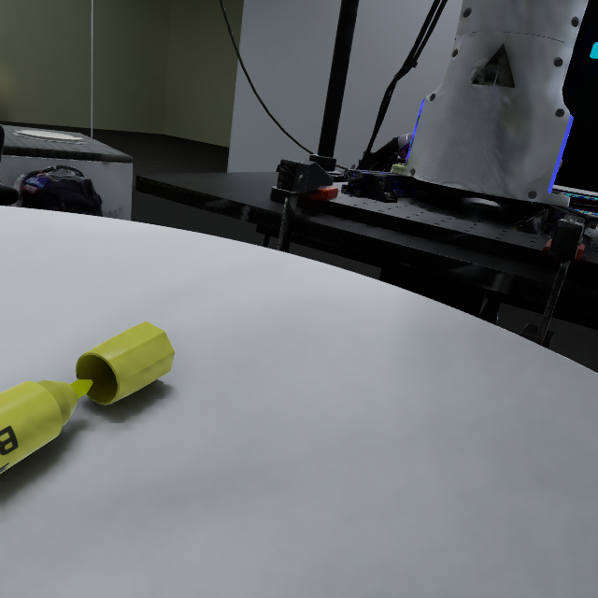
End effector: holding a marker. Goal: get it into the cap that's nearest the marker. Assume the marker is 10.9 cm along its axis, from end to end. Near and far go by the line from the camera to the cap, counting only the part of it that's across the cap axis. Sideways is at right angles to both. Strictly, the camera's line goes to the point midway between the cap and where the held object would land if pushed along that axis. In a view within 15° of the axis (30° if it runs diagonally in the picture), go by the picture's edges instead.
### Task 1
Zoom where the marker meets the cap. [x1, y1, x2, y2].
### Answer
[0, 310, 180, 490]
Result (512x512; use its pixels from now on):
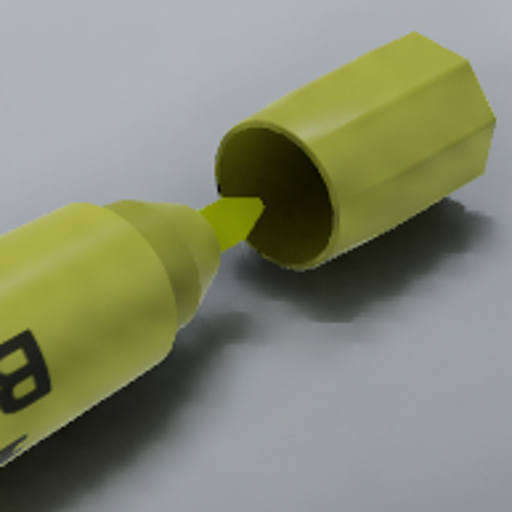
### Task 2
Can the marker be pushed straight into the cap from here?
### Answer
Yes. It's lined up and straight, so guide it straight in.
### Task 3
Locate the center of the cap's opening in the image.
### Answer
[274, 196]
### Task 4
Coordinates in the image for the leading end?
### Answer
[250, 208]
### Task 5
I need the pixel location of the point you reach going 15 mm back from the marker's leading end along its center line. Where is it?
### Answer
[119, 280]
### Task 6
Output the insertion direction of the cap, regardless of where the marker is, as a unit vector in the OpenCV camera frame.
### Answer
[0.38, -0.27, 0.88]
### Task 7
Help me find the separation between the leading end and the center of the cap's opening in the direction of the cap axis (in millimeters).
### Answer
3
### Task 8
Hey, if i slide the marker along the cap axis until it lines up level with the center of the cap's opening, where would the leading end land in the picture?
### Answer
[270, 196]
